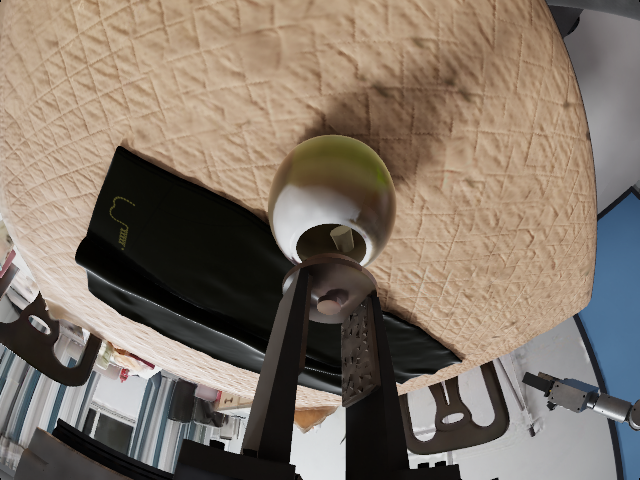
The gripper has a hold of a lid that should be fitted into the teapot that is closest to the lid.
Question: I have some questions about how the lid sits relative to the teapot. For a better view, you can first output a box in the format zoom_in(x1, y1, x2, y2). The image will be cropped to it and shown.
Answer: zoom_in(240, 150, 410, 320)
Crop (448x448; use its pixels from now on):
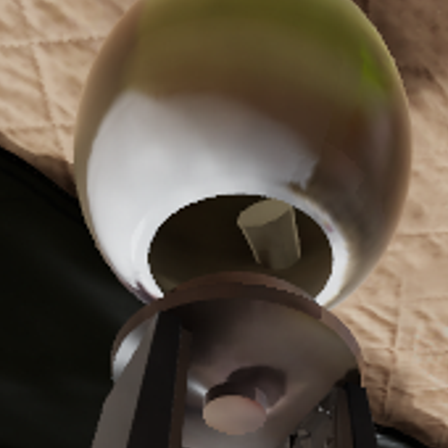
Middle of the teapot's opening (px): (240, 264)
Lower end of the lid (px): (239, 341)
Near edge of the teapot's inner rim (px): (242, 192)
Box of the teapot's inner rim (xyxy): [148, 193, 333, 324]
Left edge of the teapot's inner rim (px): (147, 262)
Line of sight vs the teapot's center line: 46 degrees
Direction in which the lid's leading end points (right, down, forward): [0.07, -0.62, 0.78]
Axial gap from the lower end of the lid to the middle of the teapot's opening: 22.8 mm
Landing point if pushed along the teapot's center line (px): (241, 256)
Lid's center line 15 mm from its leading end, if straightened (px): (237, 408)
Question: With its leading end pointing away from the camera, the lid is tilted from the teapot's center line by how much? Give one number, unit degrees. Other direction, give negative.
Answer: 5
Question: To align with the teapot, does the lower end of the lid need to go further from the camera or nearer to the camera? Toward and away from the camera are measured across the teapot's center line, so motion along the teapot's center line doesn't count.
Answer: Further
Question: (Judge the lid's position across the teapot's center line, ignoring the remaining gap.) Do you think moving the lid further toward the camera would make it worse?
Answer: Yes
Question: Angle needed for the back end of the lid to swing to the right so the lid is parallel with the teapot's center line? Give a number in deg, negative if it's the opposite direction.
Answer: 1
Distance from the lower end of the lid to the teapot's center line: 2.7 mm
